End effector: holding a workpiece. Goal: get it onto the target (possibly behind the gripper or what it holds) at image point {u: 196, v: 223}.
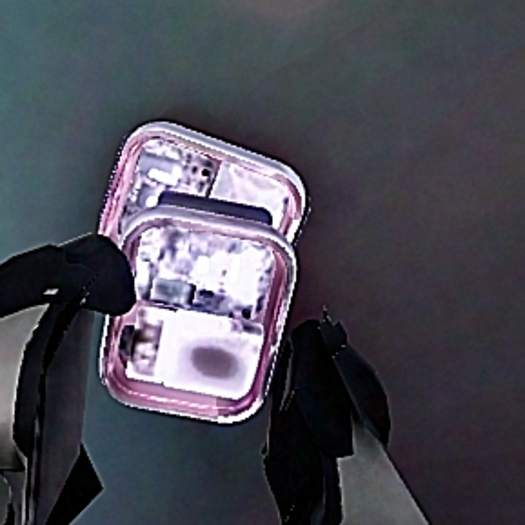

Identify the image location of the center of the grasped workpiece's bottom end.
(195, 297)
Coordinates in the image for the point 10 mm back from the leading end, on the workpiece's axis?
(195, 319)
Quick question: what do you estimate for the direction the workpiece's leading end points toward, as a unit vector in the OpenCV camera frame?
[0.02, -0.21, 0.98]
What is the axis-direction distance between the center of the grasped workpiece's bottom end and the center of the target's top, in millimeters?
4.0 mm
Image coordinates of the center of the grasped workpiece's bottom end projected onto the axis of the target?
(193, 228)
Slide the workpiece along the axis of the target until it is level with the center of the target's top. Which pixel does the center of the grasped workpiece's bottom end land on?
(197, 289)
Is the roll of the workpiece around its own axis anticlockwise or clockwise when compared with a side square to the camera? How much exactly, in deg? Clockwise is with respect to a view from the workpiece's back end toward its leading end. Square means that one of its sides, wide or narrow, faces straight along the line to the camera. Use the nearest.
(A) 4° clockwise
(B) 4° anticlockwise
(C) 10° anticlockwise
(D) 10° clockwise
D
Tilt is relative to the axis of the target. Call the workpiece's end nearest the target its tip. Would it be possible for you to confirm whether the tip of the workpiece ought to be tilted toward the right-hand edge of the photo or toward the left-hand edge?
It ought to be tilted toward the right-hand edge.
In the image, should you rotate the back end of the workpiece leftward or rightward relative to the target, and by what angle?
Leftward, 8°
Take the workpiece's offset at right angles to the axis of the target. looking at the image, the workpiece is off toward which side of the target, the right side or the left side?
the right side
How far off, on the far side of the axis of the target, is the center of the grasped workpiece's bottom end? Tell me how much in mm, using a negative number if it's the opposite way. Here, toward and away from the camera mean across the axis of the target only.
15.8
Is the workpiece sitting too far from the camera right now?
Yes
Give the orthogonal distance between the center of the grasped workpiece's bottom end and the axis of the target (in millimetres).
16.9 mm
